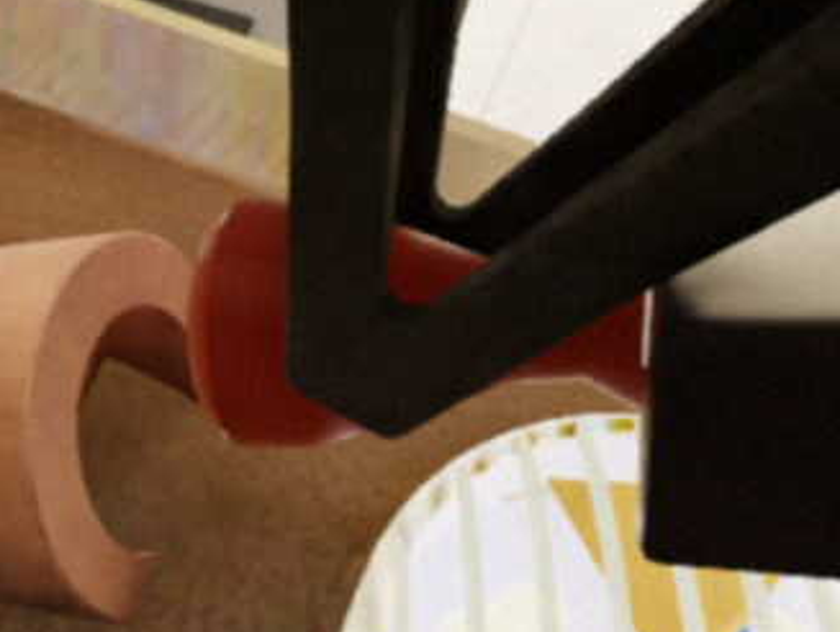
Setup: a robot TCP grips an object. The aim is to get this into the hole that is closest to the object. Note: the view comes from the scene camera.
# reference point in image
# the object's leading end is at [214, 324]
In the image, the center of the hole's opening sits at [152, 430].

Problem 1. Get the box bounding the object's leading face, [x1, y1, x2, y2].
[175, 221, 248, 424]
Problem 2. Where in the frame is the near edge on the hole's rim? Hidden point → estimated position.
[76, 438]
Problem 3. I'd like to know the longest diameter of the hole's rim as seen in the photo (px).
251 px
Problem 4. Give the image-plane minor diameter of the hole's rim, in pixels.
136 px
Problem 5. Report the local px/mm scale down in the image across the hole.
7.2
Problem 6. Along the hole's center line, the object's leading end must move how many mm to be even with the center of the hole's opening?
11.4 mm
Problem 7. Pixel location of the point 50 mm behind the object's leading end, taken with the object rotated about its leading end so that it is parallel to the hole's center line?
[623, 298]
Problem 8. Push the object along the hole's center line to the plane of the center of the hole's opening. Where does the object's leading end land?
[142, 329]
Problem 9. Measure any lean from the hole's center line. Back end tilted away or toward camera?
away
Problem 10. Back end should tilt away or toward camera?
toward
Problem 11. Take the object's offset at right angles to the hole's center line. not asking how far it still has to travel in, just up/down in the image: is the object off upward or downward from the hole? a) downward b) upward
b
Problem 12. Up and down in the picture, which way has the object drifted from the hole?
Up
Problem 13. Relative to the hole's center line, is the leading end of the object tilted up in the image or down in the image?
Up
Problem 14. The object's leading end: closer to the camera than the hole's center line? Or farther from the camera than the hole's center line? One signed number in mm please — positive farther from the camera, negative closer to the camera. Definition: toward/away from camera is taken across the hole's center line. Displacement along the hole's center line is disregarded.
-1.5
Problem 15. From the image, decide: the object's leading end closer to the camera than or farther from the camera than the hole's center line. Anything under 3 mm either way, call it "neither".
neither
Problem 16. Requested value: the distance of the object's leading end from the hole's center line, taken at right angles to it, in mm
14.0 mm
